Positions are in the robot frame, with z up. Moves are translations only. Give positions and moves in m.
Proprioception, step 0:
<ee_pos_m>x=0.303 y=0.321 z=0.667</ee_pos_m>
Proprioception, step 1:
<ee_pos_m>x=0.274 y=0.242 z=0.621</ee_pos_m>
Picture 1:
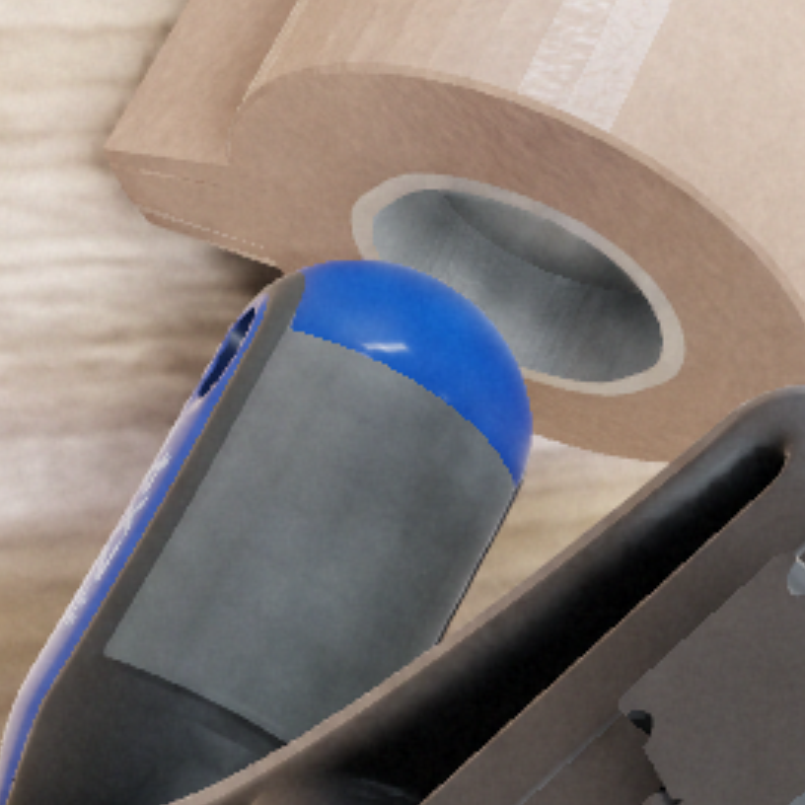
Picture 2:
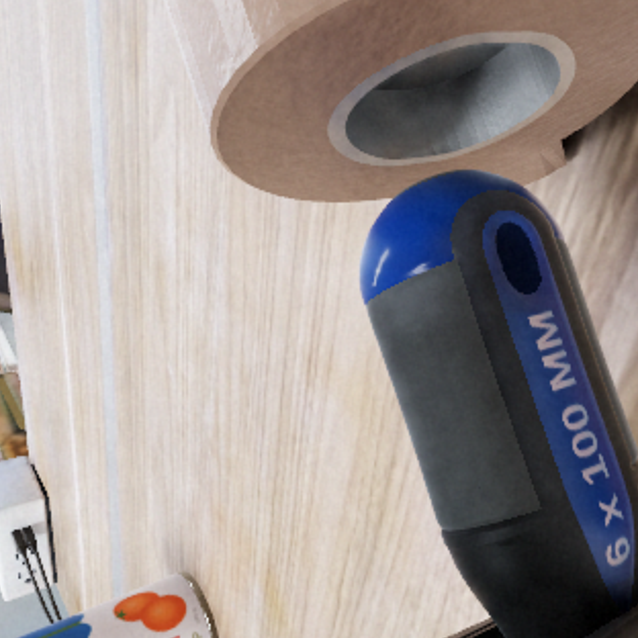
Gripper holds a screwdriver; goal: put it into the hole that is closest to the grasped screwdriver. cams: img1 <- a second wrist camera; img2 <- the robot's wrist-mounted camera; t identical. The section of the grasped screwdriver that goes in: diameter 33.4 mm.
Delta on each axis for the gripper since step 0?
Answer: x=-0.029 y=-0.079 z=-0.046
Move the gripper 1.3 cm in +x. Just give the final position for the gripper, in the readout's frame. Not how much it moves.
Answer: x=0.287 y=0.242 z=0.621
